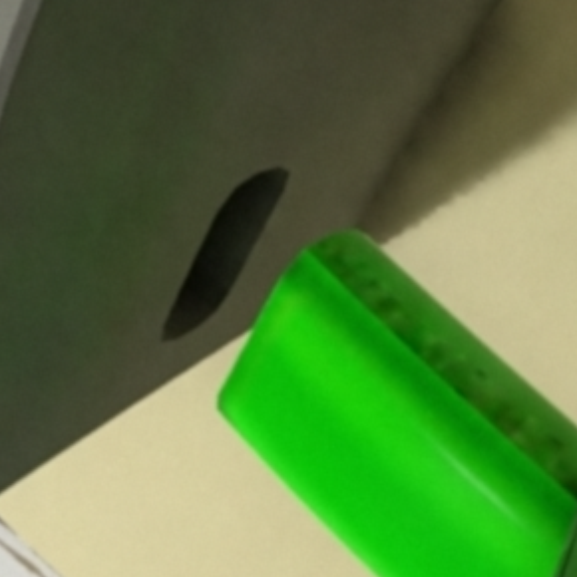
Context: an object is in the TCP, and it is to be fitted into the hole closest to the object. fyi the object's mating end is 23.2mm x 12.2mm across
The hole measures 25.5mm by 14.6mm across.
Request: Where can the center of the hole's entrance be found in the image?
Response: (223, 257)
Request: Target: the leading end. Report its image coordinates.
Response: (288, 324)
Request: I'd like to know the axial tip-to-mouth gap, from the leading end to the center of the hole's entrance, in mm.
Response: 14 mm
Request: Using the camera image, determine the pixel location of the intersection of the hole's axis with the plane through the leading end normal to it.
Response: (314, 332)
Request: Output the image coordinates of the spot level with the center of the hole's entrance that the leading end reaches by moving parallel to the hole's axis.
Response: (184, 235)
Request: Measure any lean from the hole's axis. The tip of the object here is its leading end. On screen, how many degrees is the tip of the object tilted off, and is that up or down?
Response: 6.0°, up
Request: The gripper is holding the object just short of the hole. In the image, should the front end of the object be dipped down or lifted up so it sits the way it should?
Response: down
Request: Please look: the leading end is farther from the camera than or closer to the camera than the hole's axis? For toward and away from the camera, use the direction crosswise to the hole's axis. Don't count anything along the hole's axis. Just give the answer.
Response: closer
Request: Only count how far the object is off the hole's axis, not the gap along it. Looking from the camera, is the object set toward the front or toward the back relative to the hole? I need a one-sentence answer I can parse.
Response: It is set toward the front.
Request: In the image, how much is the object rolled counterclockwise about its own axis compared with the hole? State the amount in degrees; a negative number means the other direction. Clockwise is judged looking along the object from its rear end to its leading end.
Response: 0.6
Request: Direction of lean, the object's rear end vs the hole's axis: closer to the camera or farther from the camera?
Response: closer
